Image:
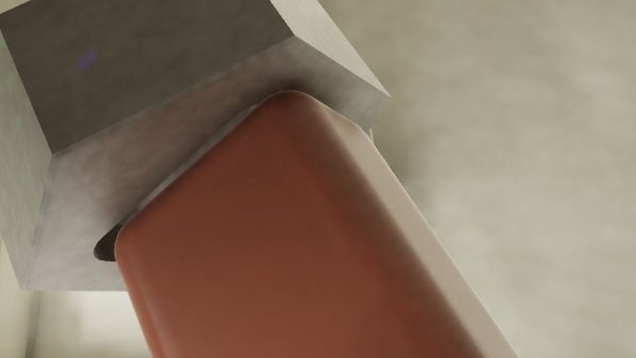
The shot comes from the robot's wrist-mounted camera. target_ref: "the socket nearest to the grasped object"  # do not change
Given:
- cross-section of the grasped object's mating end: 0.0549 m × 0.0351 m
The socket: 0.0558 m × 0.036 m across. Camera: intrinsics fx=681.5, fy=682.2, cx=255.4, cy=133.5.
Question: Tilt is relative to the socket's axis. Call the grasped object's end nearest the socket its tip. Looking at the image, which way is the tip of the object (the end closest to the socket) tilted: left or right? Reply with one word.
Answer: right
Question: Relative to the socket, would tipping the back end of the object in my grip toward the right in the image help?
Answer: Yes
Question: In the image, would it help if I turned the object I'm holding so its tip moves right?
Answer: No
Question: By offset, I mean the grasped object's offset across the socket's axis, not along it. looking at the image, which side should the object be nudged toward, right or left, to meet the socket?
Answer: left
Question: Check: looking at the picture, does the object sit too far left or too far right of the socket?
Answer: Too far right
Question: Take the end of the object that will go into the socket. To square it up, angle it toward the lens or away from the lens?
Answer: Toward the lens
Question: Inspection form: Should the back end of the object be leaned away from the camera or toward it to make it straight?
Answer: The back end should be leaned 4° away from the camera.
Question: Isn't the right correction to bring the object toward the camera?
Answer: No
